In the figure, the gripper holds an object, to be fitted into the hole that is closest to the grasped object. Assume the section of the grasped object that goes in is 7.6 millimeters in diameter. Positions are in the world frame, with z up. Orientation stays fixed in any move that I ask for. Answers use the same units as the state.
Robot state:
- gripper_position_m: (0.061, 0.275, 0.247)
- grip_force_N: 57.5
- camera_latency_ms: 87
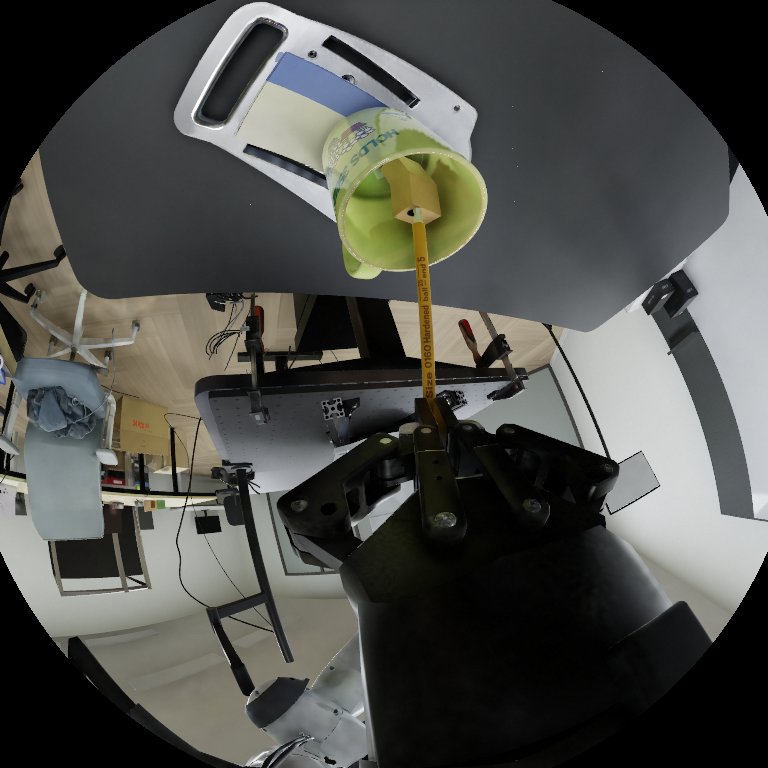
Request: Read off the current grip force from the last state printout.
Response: 57.5 N
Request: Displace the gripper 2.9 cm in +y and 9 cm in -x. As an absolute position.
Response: (-0.029, 0.304, 0.247)
